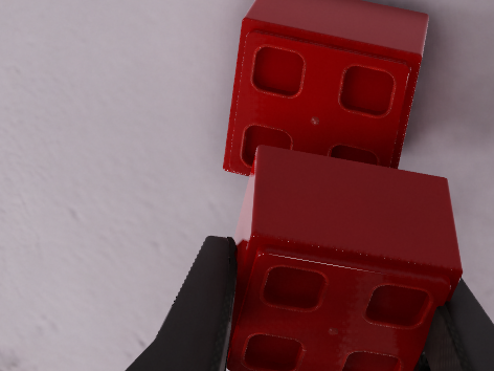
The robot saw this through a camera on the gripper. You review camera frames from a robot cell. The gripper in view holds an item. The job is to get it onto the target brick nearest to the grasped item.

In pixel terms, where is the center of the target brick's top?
(315, 121)

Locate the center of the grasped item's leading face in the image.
(331, 227)

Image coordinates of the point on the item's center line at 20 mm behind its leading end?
(333, 325)

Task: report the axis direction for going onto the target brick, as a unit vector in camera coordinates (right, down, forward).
[0.24, -0.37, 0.90]

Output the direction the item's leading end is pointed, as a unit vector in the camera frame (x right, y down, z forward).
[0.06, -0.56, 0.82]

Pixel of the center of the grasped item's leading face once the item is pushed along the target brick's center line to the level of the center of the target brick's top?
(340, 194)

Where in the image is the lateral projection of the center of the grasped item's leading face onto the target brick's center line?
(304, 150)

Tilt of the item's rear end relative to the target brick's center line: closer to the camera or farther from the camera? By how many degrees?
Farther, 10 deg

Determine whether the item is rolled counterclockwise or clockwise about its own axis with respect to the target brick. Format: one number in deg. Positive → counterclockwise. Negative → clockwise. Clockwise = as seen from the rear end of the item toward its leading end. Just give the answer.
-5

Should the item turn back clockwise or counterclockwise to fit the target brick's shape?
counterclockwise

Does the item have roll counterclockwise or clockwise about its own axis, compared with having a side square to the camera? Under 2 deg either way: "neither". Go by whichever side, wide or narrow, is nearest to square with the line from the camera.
Clockwise

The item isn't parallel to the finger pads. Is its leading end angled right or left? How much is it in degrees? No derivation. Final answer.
Left, 1 deg

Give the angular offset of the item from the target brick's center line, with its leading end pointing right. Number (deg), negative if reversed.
-12

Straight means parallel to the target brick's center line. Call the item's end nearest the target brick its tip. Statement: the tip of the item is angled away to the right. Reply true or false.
false

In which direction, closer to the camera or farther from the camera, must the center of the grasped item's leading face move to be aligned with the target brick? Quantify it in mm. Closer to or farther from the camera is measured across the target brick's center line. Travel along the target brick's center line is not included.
Closer, 12.4 mm
